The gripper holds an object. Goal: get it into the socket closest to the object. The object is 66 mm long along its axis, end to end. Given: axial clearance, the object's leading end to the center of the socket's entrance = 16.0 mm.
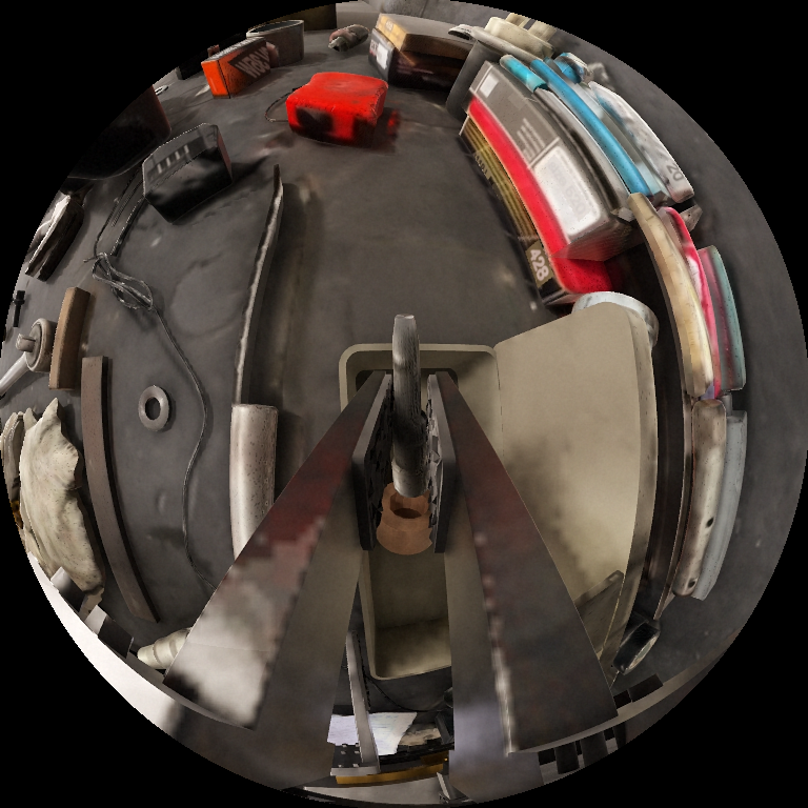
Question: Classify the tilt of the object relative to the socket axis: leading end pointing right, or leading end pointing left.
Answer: Right
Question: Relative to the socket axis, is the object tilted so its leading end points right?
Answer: Yes
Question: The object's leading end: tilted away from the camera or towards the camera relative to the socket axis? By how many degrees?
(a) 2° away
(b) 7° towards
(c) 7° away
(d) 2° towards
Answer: c
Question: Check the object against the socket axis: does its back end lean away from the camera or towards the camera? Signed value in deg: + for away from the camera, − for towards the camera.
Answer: -7
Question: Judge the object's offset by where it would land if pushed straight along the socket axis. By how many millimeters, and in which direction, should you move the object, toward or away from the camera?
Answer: 3 mm away from the camera
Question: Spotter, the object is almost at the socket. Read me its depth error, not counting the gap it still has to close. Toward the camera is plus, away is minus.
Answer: +3 mm
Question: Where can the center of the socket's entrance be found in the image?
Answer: (408, 503)
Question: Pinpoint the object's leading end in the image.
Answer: (411, 484)
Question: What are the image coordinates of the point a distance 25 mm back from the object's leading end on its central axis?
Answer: (409, 439)
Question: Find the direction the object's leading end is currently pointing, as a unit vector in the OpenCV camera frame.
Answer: [0.04, 0.80, 0.60]
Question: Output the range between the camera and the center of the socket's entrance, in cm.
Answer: 12.5 cm
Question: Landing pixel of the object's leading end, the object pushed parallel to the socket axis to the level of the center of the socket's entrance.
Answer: (408, 509)
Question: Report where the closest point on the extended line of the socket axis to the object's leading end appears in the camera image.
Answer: (411, 478)
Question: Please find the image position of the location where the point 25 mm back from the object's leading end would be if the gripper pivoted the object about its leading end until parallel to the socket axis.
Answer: (416, 434)
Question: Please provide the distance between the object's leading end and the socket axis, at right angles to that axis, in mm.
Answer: 3
